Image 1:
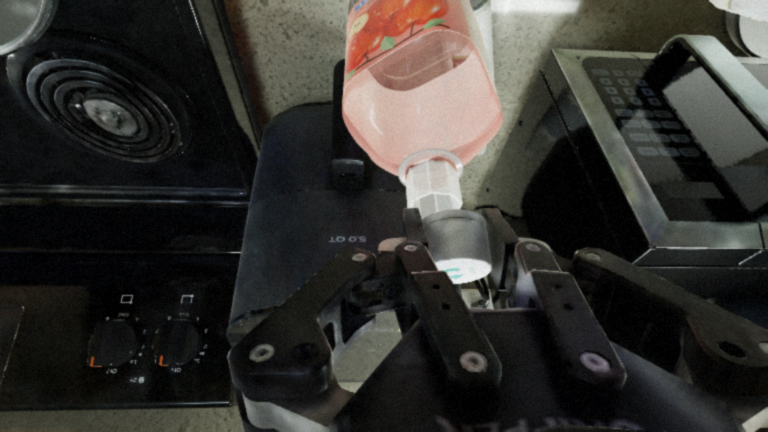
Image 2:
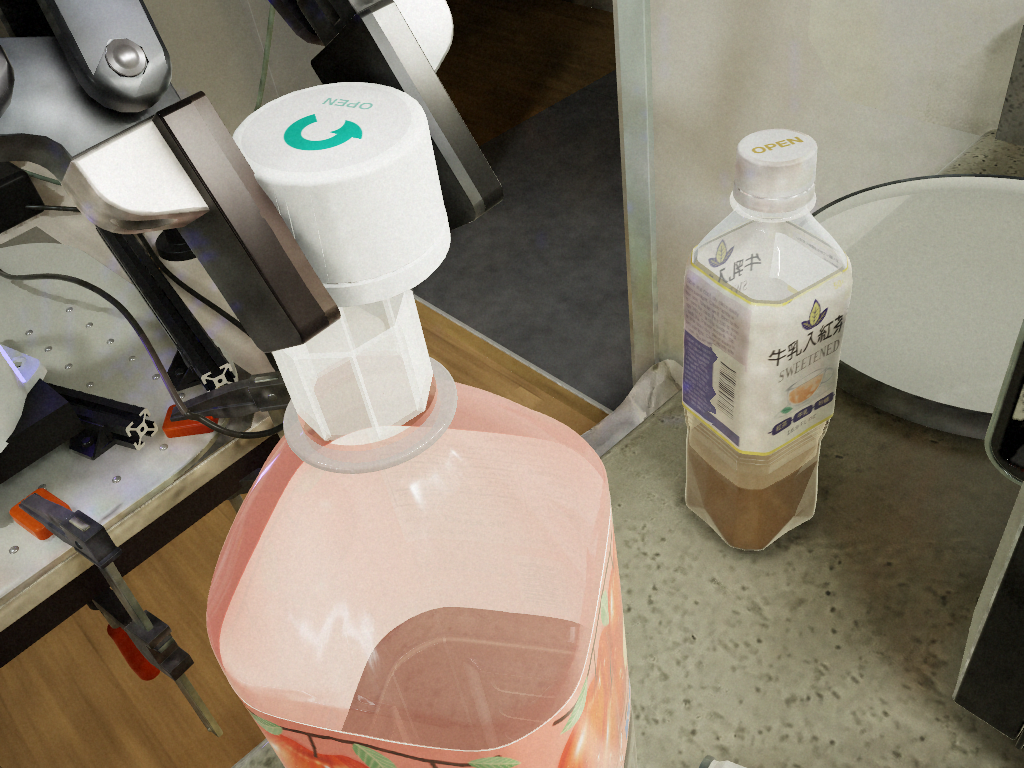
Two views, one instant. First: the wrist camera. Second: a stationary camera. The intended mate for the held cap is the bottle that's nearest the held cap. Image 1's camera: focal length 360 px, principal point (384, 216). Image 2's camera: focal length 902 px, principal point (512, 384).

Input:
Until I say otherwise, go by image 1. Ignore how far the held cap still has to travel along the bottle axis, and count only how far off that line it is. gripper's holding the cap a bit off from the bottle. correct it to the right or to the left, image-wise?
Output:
to the left
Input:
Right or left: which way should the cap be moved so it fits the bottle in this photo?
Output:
left
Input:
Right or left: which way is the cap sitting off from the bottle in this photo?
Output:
right
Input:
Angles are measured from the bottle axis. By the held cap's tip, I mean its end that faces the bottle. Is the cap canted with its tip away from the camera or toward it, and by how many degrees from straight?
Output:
Tip toward the camera, 4°
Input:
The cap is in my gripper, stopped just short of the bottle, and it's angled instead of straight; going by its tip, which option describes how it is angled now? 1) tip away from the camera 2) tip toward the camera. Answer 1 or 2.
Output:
2
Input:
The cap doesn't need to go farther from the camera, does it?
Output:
No, it doesn't.
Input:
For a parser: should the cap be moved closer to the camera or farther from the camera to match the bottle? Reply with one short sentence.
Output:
It should be moved closer to the camera.
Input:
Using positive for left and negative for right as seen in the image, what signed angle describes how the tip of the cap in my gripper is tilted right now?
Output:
-2°
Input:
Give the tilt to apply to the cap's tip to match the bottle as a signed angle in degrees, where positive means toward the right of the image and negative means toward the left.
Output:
-2°
